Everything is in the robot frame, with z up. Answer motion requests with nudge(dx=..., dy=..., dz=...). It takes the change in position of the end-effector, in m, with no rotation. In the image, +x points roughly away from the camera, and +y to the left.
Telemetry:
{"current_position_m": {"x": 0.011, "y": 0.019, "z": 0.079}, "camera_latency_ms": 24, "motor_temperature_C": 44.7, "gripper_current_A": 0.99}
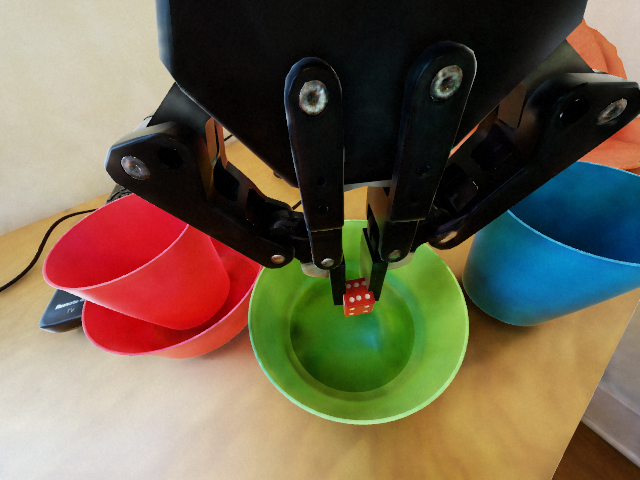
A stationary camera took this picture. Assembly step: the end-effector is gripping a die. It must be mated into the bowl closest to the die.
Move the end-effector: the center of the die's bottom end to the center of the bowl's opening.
nudge(dx=0.007, dy=0.002, dz=-0.001)
